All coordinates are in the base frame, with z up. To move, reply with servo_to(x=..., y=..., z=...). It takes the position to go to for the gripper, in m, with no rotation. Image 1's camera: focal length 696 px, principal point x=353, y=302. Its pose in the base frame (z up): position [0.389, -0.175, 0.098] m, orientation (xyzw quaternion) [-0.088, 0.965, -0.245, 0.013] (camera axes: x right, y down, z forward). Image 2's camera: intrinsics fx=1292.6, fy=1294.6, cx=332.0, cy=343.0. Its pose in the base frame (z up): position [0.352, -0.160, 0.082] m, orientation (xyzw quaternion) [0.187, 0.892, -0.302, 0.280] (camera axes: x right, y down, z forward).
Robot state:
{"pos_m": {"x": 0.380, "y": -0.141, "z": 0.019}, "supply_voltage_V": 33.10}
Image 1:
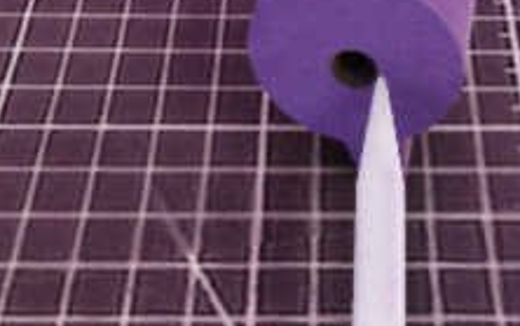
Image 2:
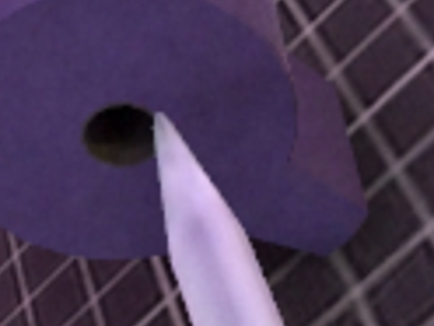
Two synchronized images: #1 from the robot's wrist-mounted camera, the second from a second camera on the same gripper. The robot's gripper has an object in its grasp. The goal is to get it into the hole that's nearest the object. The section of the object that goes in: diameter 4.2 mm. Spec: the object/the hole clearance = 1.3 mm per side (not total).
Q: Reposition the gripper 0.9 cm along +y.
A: servo_to(x=0.380, y=-0.132, z=0.019)
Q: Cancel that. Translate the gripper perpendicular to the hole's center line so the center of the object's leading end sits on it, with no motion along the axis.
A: servo_to(x=0.384, y=-0.141, z=0.019)
